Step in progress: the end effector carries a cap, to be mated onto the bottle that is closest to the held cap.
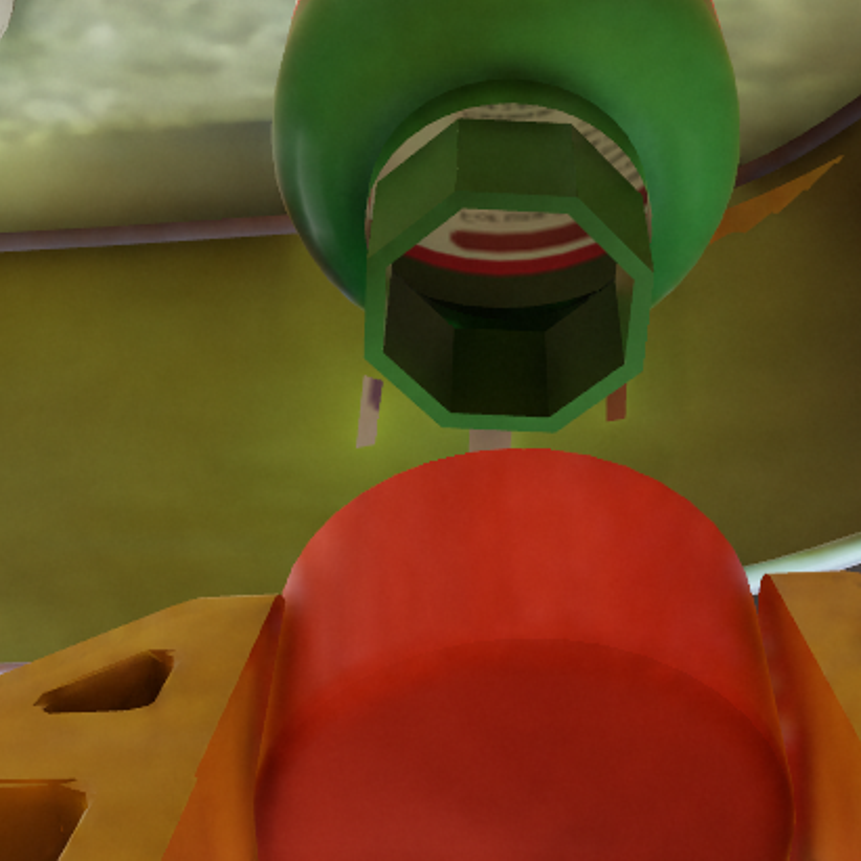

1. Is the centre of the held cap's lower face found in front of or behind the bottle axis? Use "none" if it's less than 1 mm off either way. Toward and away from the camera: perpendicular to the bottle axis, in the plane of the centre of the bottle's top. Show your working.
Leading end at [516, 634], bottle at [505, 317]
Gap along the axis ≈ 29.2 mm
Pushed straight on, it lands at [509, 334]
Its miss has a component of 17.2 px away from the viewer
Scale that way ≈ 11.36 px/mm
Offset = 17.2 / 11.36 = 1.5 mm
Answer: Behind
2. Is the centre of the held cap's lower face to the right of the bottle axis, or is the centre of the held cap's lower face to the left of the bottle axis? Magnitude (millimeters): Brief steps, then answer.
Leading end at [516, 634], bottle at [505, 317]
Gap along the axis ≈ 29.2 mm
Pushed straight on, it lands at [509, 334]
Its miss has a component of 3.8 px to the right
Scale that way ≈ 13.73 px/mm
Offset = 3.8 / 13.73 = 0.3 mm
Answer: Right, 0.3 mm
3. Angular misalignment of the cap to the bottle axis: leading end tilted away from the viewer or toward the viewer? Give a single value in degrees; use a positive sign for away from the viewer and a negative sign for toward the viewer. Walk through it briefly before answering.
If it were straight, the cap would be seen about 45° from end-on
It's seen about 44° from end-on
Its back end leans 45 - 44 = 1° toward the viewer, so its leading end points away from the viewer
Answer: 1
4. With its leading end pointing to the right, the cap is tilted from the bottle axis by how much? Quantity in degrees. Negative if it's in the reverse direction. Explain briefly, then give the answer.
Leading end at [516, 634]
10 mm back along its center line: [521, 776]
If it were straight, that would be at [519, 778]
The difference has a component of 1.3 px to the right
At about 19.25 px/mm, that's 1.3 / 19.25 = 0.1 mm
Its back end leans asin(0.1 / 10) = 1° that way, so its leading end points to the left
Answer: -1
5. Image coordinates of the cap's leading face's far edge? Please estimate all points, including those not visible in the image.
[520, 803]
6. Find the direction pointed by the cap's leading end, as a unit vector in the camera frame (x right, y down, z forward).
[-0.02, -0.43, 0.90]
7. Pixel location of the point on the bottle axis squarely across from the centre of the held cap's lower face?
[511, 614]
